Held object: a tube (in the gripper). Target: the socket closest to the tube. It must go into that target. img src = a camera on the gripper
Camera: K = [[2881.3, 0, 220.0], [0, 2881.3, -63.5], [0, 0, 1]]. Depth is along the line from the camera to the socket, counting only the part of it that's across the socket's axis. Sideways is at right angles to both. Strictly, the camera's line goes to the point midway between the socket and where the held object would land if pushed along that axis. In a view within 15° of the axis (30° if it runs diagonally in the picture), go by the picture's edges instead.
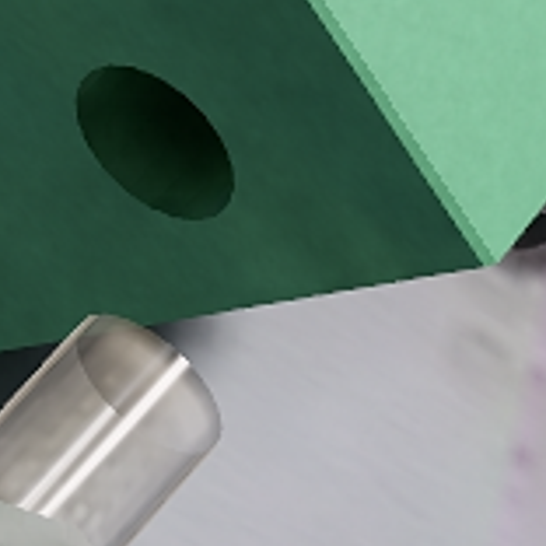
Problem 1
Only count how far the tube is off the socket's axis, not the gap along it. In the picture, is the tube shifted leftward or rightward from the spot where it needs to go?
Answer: It's shifted rightward.
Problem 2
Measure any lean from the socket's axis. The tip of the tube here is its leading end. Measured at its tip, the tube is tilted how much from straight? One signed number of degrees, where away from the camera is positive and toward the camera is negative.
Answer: -3°
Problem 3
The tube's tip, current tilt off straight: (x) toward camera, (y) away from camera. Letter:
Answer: x
